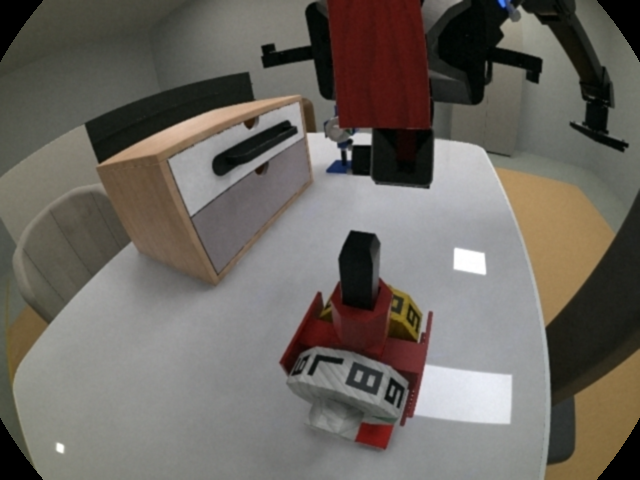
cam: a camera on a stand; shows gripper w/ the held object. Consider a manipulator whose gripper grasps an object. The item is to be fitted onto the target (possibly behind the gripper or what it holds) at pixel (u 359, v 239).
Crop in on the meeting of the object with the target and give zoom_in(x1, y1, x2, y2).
zoom_in(210, 0, 530, 320)
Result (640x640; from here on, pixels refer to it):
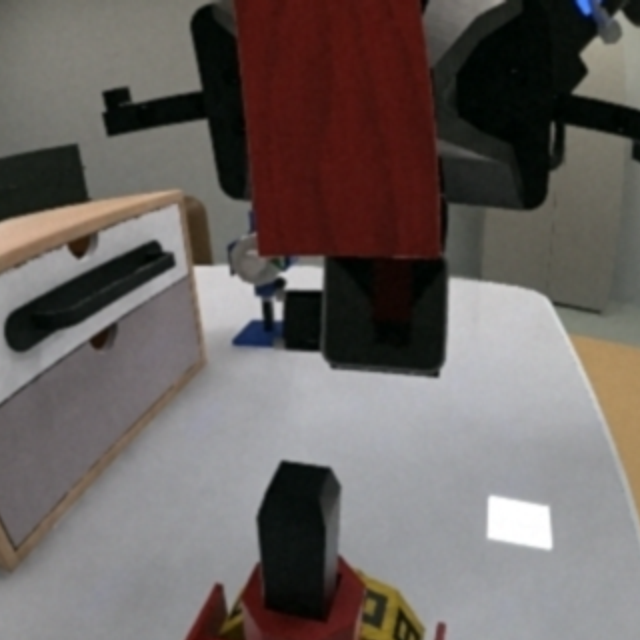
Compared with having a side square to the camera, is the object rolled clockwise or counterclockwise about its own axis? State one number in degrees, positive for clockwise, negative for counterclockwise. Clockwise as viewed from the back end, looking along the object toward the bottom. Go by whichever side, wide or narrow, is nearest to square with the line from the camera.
5
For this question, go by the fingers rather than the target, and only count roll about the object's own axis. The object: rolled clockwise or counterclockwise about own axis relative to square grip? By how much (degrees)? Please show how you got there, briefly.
Across its bottom, its midline runs from (296, 248) to (431, 250)
Square in the fingers, that would run from (296, 248) to (431, 250)
So it's rolled about 0°
Answer: 0 degrees
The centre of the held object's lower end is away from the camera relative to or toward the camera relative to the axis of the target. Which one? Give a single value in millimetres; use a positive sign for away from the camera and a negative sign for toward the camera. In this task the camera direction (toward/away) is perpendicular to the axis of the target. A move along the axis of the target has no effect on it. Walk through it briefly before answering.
Bottom at (362, 248), target at (298, 478)
Gap along the axis ≈ 35.8 mm
Pushed straight on, it lands at (359, 457)
Its miss has a component of 21.6 px away from the camera
Scale that way ≈ 3.59 px/mm
Offset = 21.6 / 3.59 = 6.0 mm
Answer: 6.0
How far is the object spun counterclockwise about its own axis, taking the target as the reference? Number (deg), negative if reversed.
8
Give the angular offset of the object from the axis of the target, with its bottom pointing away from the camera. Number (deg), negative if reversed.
-10
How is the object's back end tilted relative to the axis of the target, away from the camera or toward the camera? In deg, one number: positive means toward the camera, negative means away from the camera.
-10
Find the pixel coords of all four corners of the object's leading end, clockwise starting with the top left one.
(256, 258), (319, 243), (425, 245), (440, 259)
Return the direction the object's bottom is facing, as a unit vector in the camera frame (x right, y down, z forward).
[0.09, 0.88, 0.47]
